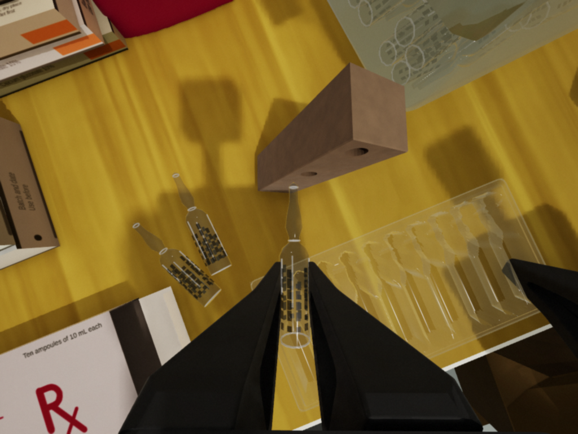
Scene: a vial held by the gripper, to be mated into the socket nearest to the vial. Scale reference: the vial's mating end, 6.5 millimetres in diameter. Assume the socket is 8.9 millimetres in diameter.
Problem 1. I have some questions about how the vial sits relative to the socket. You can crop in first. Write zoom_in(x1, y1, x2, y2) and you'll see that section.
zoom_in(230, 140, 330, 240)
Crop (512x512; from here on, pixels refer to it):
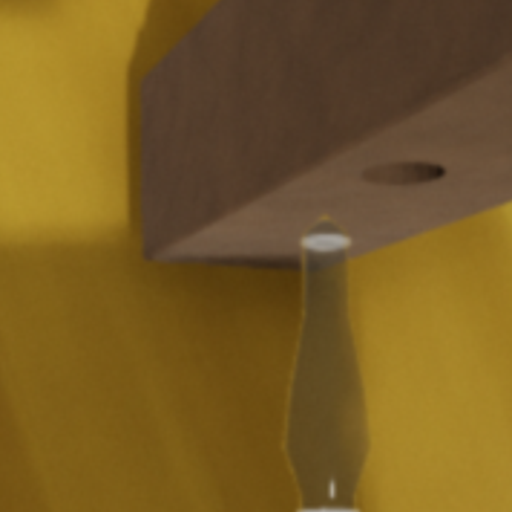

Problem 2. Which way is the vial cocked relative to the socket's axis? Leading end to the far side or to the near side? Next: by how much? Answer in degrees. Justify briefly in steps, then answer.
If it were straight, the vial would be seen about 77° from end-on
It's seen about 77° from end-on
Its rear end leans 77 - 77 = 0°
=> 0°

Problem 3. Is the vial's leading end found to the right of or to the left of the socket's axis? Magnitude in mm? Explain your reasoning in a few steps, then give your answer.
Leading end at [325, 214], socket at [402, 174]
Gap along the axis ≈ 2.9 mm
Pushed straight in, it lands at [324, 188]
Its miss has a component of 78.0 px left
Scale that way ≈ 9.46 px/mm
Offset = 78.0 / 9.46 = 8.2 mm
=> Left, 8.2 mm

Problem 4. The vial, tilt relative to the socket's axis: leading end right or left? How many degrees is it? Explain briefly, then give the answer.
Leading end at [325, 214]
30 mm back along its center line: [328, 495]
If it were straight, that would be at [332, 494]
The difference has a component of 3.6 px left
At about 9.4 px/mm, that's 3.6 / 9.4 = 0.4 mm
Its rear end leans asin(0.4 / 30) = 1° that way, so its leading end points right
=> Right, 1°

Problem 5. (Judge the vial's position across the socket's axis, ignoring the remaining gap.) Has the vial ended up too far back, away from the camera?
Yes

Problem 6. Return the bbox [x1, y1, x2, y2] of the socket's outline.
[359, 162, 444, 184]

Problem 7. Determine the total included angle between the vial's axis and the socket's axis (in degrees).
1°
